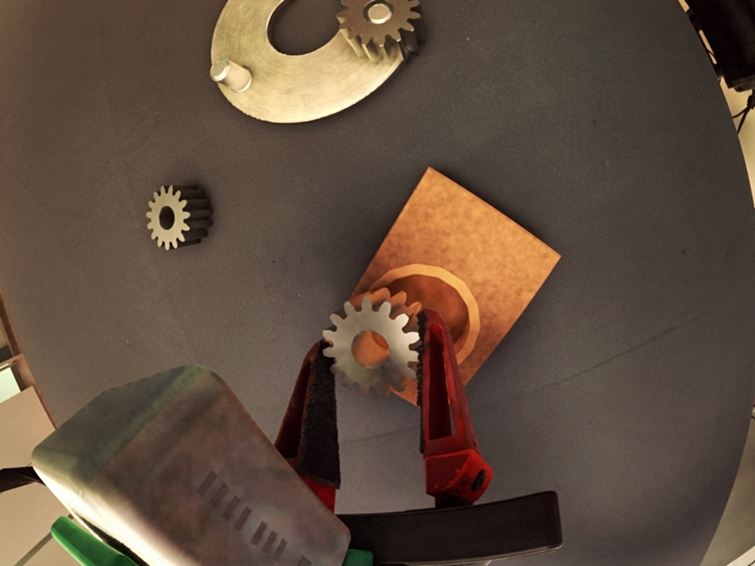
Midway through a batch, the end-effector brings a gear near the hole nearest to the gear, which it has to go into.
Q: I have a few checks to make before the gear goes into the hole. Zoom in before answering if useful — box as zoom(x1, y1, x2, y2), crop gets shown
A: zoom(310, 220, 580, 490)
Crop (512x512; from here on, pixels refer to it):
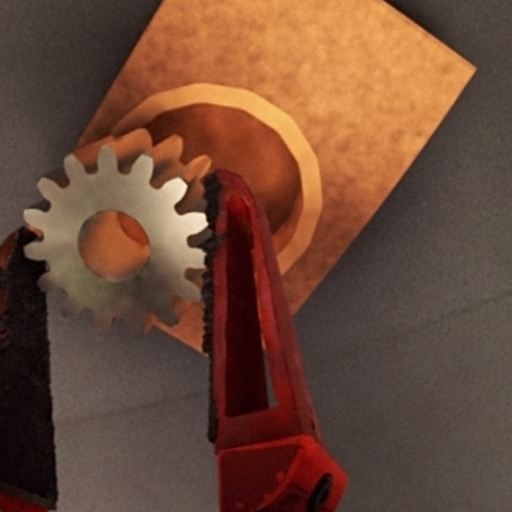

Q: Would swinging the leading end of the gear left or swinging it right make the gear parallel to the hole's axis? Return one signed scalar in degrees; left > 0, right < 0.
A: 9

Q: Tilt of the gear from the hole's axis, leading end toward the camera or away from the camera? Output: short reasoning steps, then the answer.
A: Leading end at (147, 215)
20 mm back along its center line: (121, 239)
If it were straight, that would be at (132, 249)
The difference has a component of 5.3 px toward the camera
At about 4.17 px/mm, that's 5.3 / 4.17 = 1.3 mm
Its back end leans asin(1.3 / 20) = 4° that way, so its leading end points away from the camera
Final answer: away

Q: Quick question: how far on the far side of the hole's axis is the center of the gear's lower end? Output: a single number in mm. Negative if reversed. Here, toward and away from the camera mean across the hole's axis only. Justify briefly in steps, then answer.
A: Leading end at (147, 215), hole at (206, 198)
Gap along the axis ≈ 4.9 mm
Pushed straight in, it lands at (150, 208)
Its miss has a component of 26.5 px away from the camera
Scale that way ≈ 3.76 px/mm
Offset = 26.5 / 3.76 = 7.0 mm
Final answer: 7.0

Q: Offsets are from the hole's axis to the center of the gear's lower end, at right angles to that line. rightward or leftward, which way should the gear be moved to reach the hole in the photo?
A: rightward

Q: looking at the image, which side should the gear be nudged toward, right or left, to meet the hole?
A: right

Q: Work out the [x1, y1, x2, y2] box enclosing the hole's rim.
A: [111, 103, 302, 283]

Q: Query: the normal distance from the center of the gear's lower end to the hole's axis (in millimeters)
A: 14.2 mm
